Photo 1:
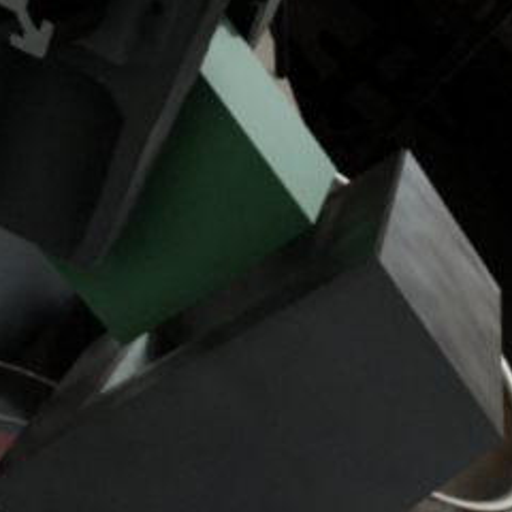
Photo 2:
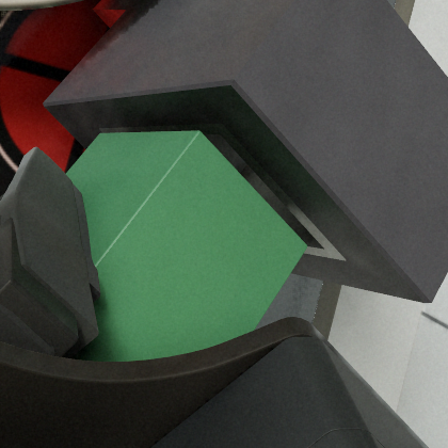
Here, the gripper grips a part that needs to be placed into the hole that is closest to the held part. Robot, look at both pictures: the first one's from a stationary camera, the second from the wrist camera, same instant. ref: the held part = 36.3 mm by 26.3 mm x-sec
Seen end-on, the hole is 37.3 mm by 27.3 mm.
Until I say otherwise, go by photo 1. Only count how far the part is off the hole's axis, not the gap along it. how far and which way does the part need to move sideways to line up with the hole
6.2 mm left
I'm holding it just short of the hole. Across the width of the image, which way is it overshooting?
To the right.
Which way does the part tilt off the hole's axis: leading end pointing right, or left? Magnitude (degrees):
Right, 1°
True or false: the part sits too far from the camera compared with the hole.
True
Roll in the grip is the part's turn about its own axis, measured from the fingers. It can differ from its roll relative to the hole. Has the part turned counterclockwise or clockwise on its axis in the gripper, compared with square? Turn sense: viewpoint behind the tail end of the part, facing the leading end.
Counterclockwise
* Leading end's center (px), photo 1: (234, 256)
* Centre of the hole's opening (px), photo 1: (216, 298)
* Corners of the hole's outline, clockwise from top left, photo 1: (153, 316), (327, 209), (297, 276), (97, 395)
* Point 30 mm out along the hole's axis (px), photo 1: (93, 138)
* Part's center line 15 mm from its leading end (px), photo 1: (174, 179)
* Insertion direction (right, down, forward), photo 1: [0.56, 0.77, 0.29]
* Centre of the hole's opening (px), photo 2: (209, 187)
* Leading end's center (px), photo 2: (194, 183)
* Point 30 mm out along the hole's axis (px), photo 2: (106, 330)
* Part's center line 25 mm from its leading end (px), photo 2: (103, 306)
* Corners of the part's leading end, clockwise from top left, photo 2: (99, 132), (199, 129), (309, 246), (190, 224)
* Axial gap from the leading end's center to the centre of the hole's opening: 3.2 mm
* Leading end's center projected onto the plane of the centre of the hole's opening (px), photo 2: (205, 169)
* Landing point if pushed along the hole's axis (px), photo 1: (246, 272)
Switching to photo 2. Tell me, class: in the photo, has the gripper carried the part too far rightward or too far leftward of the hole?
It has carried it too far leftward.
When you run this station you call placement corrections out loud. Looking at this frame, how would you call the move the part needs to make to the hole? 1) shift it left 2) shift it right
2
